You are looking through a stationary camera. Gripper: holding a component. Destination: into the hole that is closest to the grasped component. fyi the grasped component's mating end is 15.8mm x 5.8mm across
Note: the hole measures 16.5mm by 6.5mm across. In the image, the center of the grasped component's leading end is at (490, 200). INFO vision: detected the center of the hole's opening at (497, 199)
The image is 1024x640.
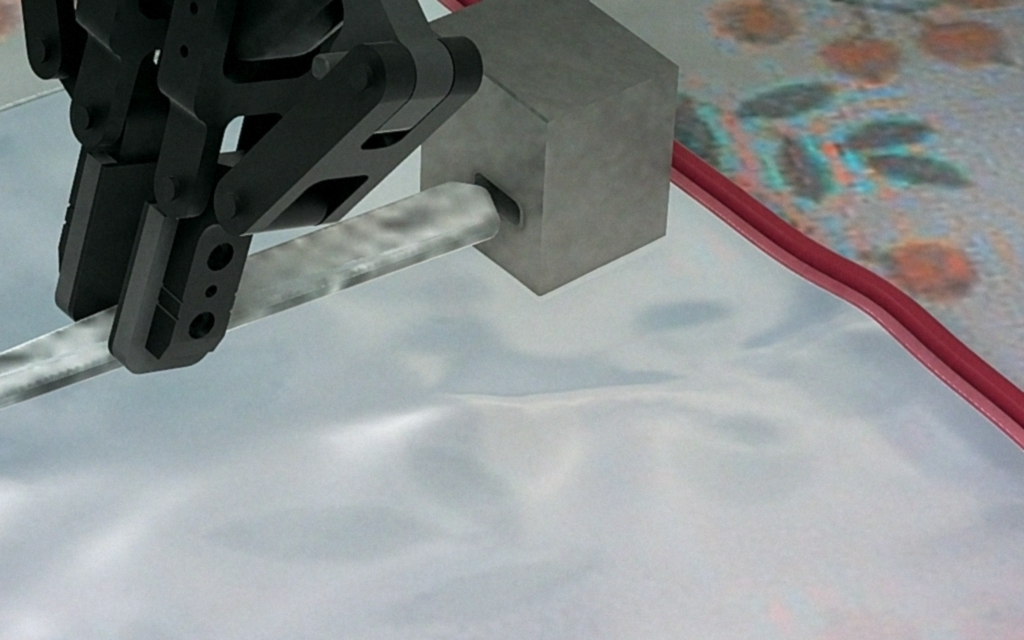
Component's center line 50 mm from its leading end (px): (306, 268)
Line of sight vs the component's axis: 57°
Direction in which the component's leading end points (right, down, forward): [0.78, -0.31, 0.54]
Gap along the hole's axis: 1.6 mm
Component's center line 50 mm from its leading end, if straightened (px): (304, 281)
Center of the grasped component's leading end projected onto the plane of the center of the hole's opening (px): (496, 198)

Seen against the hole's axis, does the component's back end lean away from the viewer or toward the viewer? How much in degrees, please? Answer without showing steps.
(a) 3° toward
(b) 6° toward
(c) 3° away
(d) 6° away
a

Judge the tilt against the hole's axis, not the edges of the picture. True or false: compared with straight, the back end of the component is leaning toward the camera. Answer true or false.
true

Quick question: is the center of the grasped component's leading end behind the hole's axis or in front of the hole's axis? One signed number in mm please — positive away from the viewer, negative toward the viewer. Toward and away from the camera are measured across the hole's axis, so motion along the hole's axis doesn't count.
+0.3

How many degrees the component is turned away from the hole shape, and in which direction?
15° clockwise

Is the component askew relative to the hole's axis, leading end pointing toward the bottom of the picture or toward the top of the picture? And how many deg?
Down, 3°

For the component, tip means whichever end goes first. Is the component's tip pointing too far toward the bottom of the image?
Yes

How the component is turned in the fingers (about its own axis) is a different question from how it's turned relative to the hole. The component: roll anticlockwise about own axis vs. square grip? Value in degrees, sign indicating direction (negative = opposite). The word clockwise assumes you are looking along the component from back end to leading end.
-16
